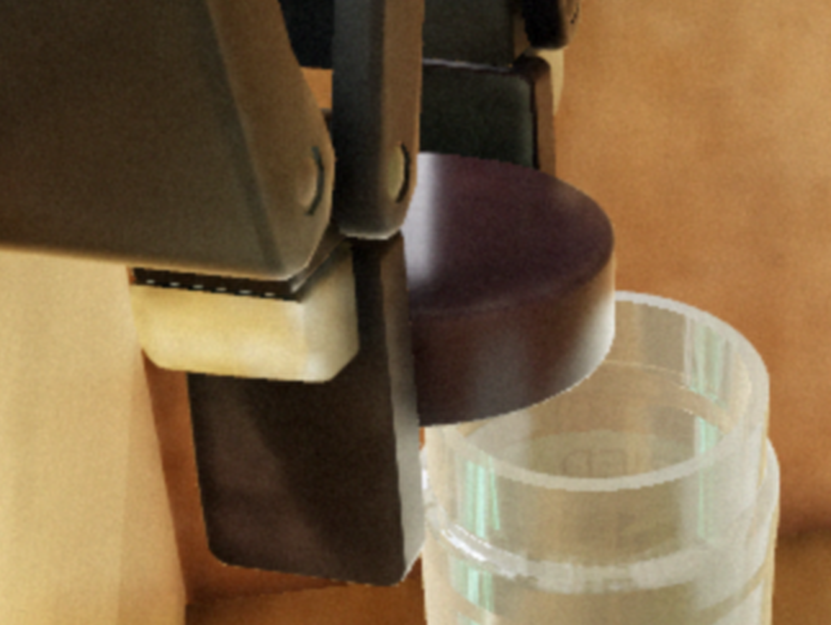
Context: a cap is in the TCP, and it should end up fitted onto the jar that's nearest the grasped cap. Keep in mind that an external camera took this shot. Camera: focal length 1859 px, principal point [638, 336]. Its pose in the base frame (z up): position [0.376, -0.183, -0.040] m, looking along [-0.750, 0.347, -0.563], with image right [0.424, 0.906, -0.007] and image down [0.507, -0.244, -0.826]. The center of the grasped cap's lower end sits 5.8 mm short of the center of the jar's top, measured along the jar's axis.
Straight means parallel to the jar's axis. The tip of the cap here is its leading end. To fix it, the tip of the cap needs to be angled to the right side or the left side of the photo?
It needs to be angled to the right side.

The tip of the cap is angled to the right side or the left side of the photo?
It is angled to the left side.

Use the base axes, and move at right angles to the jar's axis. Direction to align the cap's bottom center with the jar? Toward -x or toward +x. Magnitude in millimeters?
11 mm +x

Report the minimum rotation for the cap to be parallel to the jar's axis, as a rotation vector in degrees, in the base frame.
[5, 5, 0]

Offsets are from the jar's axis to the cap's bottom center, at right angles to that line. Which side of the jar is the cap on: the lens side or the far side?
the far side

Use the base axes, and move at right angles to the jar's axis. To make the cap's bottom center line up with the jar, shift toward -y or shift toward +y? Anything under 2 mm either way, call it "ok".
+y

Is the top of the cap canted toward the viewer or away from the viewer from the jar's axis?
Away

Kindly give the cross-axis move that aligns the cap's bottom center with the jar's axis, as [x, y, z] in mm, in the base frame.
[10.6, 17.1, 0.0]
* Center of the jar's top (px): [595, 381]
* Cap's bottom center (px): [413, 327]
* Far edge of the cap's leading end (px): [415, 243]
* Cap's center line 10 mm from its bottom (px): [411, 245]
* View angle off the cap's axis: 63°
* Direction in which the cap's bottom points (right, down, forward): [-0.03, 0.89, 0.46]
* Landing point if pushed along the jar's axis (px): [417, 370]
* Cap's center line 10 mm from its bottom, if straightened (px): [406, 250]
